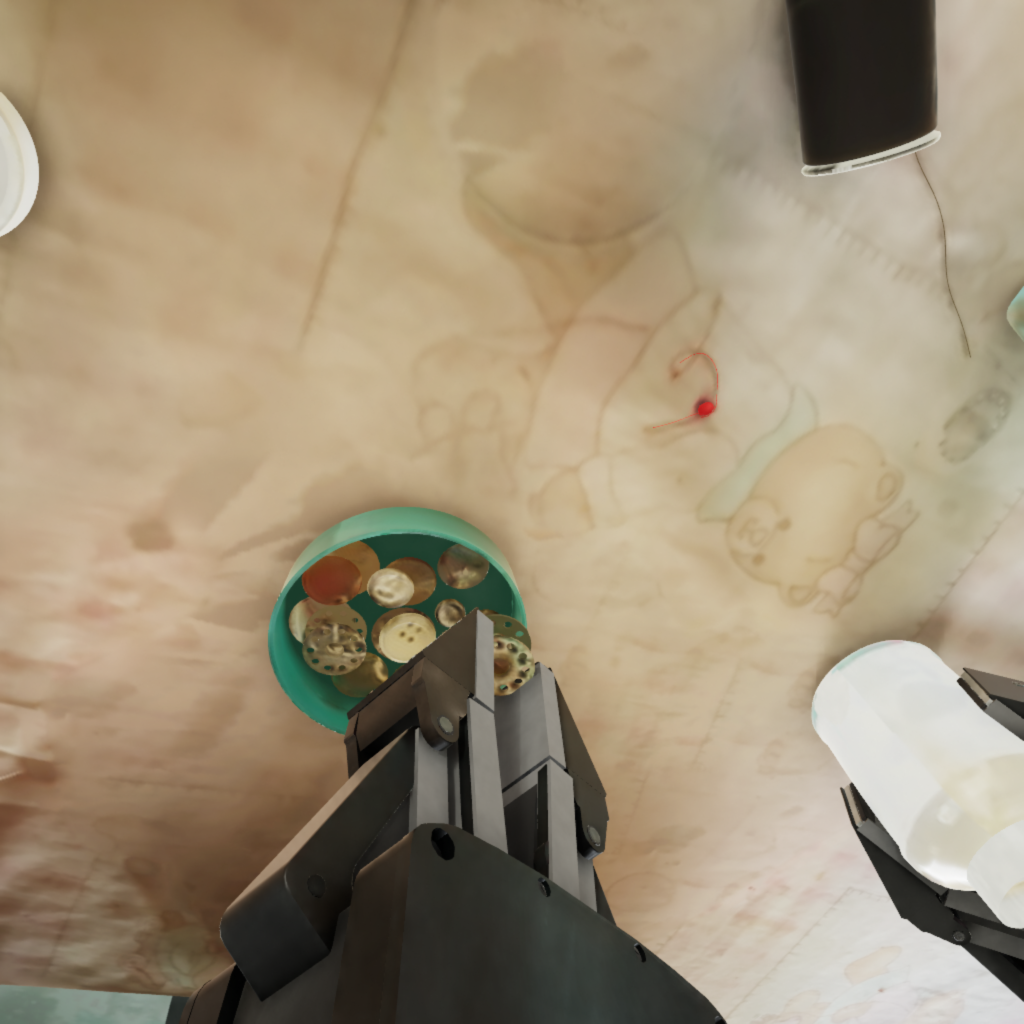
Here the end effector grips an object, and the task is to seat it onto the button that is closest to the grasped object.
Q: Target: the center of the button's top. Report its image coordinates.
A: (463, 567)

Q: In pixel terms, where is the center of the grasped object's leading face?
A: (496, 643)

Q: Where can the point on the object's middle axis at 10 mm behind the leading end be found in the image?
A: (497, 664)

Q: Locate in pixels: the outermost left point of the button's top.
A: (437, 573)

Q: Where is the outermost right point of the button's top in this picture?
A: (489, 562)

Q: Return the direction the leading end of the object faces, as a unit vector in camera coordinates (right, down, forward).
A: [-0.03, -0.44, 0.90]

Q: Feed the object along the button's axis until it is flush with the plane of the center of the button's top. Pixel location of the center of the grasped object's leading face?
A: (480, 574)

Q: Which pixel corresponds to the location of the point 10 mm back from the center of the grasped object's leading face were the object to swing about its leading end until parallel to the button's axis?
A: (501, 664)

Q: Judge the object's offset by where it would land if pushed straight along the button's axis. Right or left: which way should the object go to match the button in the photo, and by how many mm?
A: Left, 5.2 mm

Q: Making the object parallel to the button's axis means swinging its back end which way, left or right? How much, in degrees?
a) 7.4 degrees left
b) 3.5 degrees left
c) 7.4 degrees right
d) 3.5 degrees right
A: c

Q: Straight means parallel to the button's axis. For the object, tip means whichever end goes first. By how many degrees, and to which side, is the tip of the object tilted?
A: 7.4° to the right

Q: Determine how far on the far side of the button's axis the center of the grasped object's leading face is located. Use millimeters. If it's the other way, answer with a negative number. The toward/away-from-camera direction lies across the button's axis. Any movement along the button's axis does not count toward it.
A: 4.1

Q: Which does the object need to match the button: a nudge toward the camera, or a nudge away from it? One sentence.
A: It needs a nudge toward the camera.

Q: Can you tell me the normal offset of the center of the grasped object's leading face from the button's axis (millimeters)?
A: 6.6
